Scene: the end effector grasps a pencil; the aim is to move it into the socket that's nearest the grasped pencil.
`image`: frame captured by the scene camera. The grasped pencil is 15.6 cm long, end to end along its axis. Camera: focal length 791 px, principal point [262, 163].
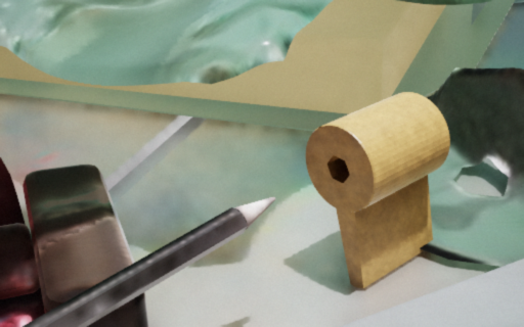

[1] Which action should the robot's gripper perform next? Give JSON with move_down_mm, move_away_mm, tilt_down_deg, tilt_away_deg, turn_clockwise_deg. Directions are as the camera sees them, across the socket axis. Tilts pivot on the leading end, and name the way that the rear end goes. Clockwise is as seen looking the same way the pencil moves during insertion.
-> {"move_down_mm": 0.3, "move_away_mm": 1.5, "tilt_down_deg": -4, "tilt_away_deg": -6, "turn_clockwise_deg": 0}
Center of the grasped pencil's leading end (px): [274, 198]
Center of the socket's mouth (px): [338, 169]
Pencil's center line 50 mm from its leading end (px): [116, 290]
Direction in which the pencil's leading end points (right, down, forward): [0.75, -0.41, 0.52]
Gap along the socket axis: 26.4 mm
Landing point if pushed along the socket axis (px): [341, 166]
